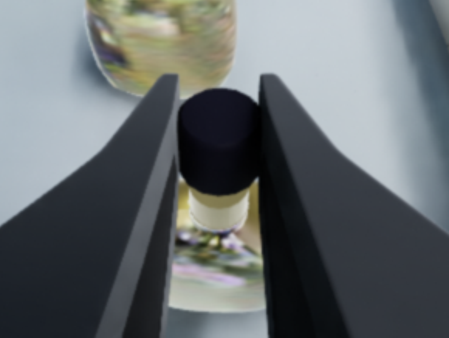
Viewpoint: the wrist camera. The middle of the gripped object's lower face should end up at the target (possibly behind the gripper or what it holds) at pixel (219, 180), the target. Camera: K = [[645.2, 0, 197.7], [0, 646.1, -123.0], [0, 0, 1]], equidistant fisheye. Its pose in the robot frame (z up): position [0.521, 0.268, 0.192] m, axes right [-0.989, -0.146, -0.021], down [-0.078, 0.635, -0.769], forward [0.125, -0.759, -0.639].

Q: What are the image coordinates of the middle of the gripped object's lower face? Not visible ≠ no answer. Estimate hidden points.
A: [219, 164]
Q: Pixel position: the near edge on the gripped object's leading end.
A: [219, 198]
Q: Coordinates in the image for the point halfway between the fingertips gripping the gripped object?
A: [219, 99]
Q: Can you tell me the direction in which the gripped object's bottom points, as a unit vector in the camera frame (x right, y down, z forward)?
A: [0.01, 0.89, 0.45]
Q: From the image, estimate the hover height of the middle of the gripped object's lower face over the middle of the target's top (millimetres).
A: 3 mm
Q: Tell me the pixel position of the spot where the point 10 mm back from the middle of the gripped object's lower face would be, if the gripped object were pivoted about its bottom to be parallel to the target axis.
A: [220, 140]
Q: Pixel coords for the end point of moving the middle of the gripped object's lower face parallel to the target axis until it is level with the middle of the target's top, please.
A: [219, 171]
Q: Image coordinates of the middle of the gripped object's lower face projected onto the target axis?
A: [219, 174]
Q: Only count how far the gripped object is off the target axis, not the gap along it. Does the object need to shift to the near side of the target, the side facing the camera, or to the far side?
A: near
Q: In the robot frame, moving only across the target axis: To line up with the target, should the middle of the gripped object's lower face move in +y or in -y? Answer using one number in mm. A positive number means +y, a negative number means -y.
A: 2
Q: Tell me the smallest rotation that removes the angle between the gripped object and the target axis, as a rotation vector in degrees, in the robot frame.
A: [-13, -1, 0]
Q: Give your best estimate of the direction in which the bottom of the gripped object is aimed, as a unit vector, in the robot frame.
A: [-0.03, 0.22, -0.97]
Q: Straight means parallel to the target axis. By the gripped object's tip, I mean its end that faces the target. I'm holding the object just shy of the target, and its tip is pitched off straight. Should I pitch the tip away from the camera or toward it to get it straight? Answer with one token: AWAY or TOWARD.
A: AWAY
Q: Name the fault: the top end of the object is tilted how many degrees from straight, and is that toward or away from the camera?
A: 12.9 degrees away from the camera
